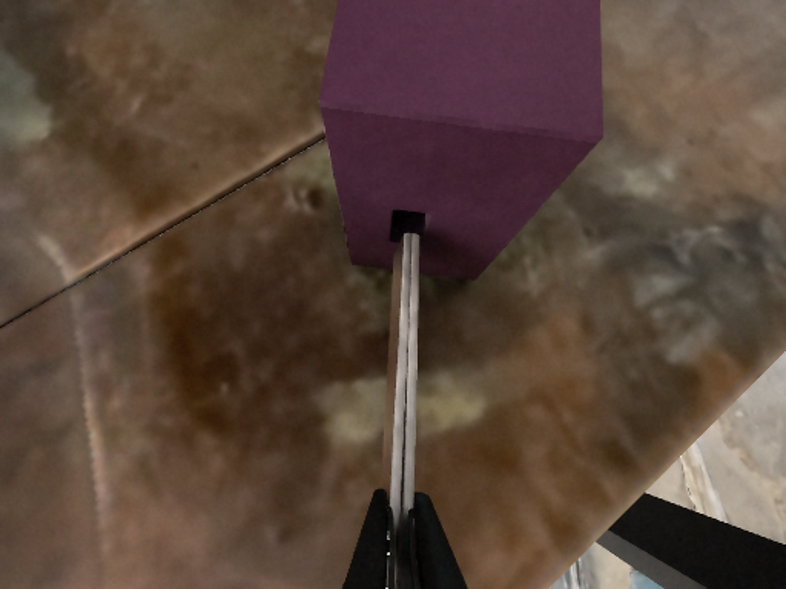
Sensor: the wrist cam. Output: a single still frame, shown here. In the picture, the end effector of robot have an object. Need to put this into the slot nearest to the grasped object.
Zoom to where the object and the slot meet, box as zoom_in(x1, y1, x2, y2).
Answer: zoom_in(250, 200, 570, 520)
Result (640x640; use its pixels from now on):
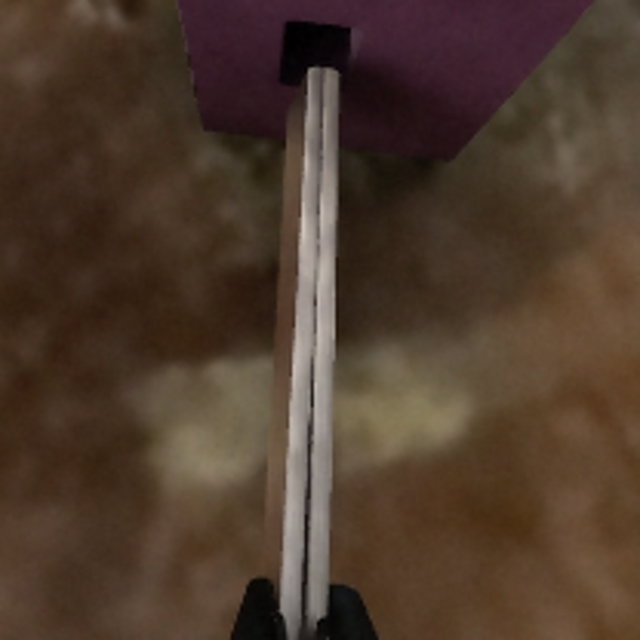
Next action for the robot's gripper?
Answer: Tilt the object's back end 4° left, pivoting on its leading end. Turn it 8° counterclockwise, as seen from its back end. Move the object 2.5 mm closer to the camera. Then slide it straight in.
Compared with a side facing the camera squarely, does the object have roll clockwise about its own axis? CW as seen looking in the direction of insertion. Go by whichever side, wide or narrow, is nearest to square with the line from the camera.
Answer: yes
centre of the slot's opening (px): [317, 59]
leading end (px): [312, 88]
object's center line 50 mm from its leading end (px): [296, 498]
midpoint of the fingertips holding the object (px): [291, 630]
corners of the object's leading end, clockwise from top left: [309, 63], [341, 67], [315, 110], [287, 107]
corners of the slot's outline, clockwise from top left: [283, 18], [364, 29], [344, 93], [278, 84]
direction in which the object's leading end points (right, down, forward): [0.05, -0.96, 0.27]
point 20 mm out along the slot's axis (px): [299, 210]
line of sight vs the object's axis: 67°
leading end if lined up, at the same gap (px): [314, 81]
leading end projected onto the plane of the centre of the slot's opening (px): [314, 67]
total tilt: 4°
